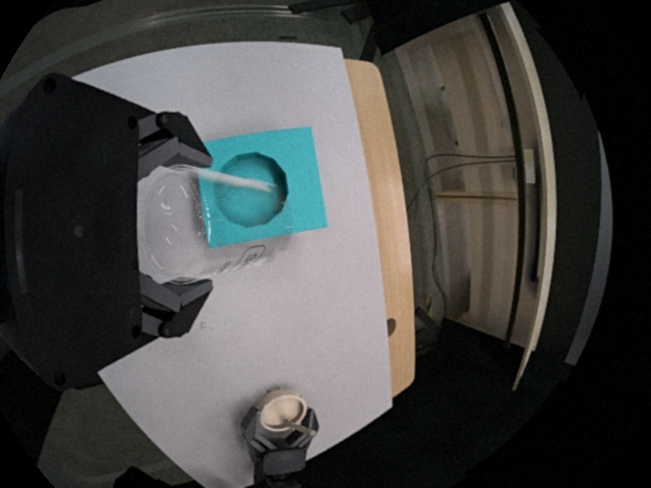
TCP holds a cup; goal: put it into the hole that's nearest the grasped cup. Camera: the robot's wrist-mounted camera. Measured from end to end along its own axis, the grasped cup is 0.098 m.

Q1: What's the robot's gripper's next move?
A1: Swing the cup's tail end 30.8 degrees right, pivoting on its leading end. Move the cup 6.6 mm left and 34.8 mm toward the top of the picture. Then slide it straight in.
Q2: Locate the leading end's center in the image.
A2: (255, 223)
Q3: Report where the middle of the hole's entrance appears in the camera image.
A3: (250, 188)
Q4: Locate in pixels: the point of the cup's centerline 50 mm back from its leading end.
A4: (218, 223)
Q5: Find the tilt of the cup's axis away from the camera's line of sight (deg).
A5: 33.4 degrees
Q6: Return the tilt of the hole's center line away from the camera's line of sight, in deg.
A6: 9.6 degrees
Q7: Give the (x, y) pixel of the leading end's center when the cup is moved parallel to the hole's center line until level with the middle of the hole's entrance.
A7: (256, 223)
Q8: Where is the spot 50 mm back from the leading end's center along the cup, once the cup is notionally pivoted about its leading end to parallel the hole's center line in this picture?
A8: (252, 221)
